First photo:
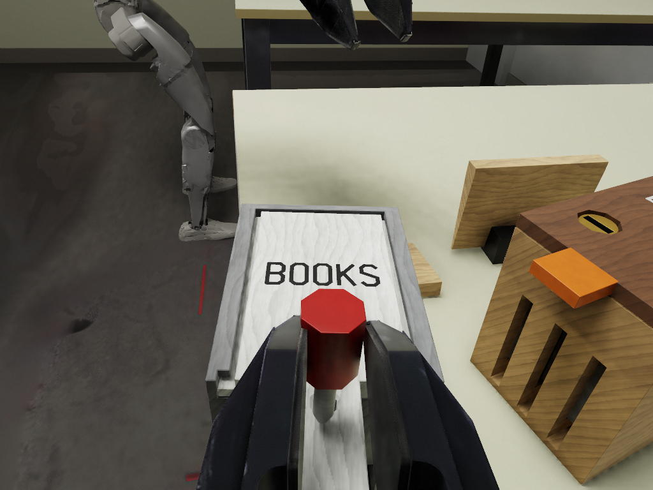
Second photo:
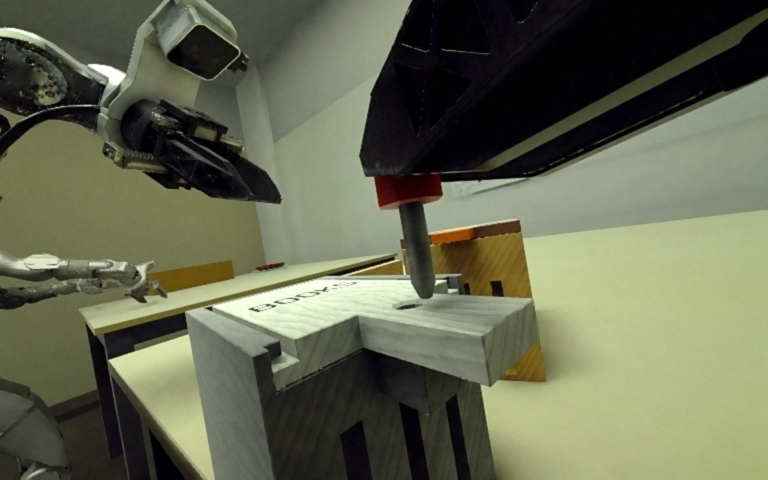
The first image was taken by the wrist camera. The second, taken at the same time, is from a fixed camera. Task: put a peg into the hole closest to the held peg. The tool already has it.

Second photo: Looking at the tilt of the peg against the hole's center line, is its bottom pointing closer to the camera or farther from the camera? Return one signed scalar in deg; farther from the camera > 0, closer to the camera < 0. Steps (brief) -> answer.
If it were straight, the peg would be seen about 77° from end-on
It's seen about 78° from end-on
Its rear end leans 78 - 77 = 1° farther from the camera, so its bottom points closer to the camera
So: -1
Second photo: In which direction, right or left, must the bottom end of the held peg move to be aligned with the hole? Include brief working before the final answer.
Bottom at (426, 298), hole at (408, 304)
Gap along the axis ≈ 2.3 mm
Pushed straight in, it lands at (427, 307)
Its miss has a component of 18.1 px right
Scale that way ≈ 4.0 px/mm
Offset = 18.1 / 4.0 = 4.5 mm
So: Left
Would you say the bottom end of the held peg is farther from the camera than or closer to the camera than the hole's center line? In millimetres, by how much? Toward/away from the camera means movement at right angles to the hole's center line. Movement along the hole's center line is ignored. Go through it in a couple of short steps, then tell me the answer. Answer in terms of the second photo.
The second photo: bottom at (426, 298), hole at (408, 304)
The first photo: bottom at (322, 419), hole at (325, 402)
Let g be the gap along the axis, d the offset away from the second photo's camera, and s the offset to the right in the second photo
s ≈ 4.5 mm
In the second photo it looks 0.8 mm out along the axis: 0.97 g + 0.24 d - 0.01 s = 0.8
In the first photo it looks -0.4 mm across the axis (right is positive): 0.66 d + 0.75 s = -0.4
Solving: g = 2.3 mm, d = -5.7 mm
So: Closer, 5.7 mm
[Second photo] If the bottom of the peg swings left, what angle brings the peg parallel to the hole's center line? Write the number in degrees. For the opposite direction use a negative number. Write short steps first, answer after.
Bottom at (426, 298)
20 mm back along its center line: (412, 215)
If it were straight, that would be at (412, 215)
The difference has a component of 0.1 px right
At about 4.19 px/mm, that's 0.1 / 4.19 = 0.0 mm
Its rear end leans asin(0.0 / 20) = 0° that way
So: 0
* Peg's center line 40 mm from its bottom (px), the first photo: (332, 318)
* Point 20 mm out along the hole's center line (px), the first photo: (328, 358)
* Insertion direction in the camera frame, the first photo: [-0.05, 0.80, 0.60]
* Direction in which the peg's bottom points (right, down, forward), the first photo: [-0.06, 0.81, 0.59]
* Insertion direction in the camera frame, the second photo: [0.17, 0.99, 0.01]
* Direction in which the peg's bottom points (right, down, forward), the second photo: [0.17, 0.99, -0.02]
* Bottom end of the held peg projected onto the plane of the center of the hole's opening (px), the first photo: (322, 424)
